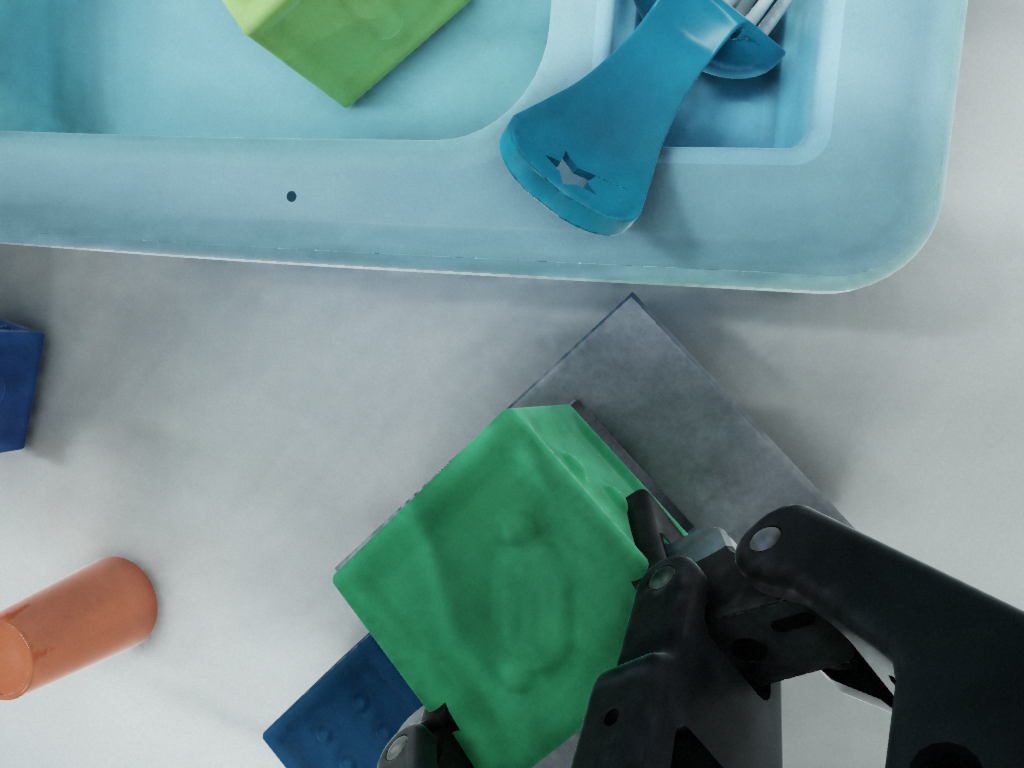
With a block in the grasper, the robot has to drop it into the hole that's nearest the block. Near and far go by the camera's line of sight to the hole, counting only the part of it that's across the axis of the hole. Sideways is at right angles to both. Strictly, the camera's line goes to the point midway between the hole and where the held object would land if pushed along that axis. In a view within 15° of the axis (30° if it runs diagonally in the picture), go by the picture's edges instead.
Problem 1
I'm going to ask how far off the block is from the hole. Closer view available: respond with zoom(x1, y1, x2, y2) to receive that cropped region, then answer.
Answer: zoom(430, 230, 860, 660)
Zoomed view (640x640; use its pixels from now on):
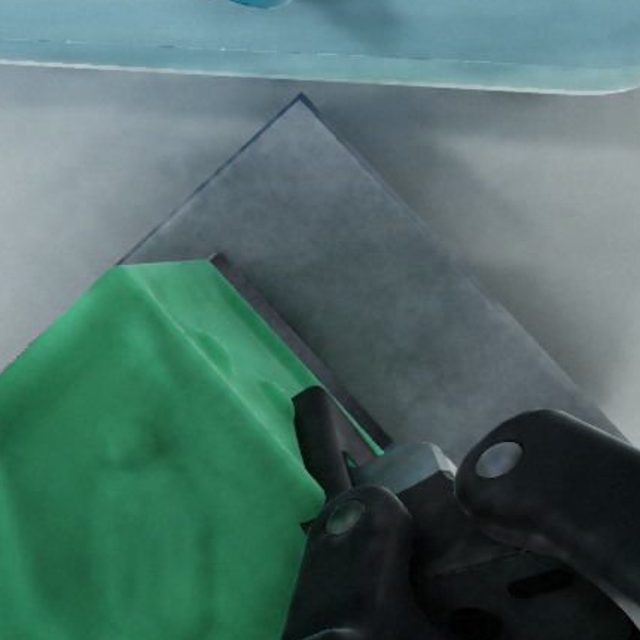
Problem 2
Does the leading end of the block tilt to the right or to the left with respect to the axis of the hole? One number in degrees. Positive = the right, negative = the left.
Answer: 6
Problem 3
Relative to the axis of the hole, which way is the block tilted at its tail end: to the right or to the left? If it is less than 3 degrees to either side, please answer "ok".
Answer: left
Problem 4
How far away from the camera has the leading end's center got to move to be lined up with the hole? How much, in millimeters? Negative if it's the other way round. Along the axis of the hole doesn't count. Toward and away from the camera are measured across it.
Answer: 0
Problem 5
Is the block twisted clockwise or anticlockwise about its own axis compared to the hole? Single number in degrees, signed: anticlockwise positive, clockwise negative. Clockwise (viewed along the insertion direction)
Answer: 1
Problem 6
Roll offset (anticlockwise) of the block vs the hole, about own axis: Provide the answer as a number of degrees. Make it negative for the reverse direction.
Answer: 1
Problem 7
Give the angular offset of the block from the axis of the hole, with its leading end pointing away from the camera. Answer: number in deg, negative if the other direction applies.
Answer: 2
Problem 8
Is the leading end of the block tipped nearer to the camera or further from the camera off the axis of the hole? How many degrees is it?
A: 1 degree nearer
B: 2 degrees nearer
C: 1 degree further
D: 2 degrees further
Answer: D
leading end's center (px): [197, 466]
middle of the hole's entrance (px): [208, 451]
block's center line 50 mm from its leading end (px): [110, 550]
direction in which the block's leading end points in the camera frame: [0.30, 0.01, 0.95]
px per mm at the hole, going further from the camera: 5.1
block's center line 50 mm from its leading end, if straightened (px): [139, 581]
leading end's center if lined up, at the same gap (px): [201, 466]
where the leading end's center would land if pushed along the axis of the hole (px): [205, 452]
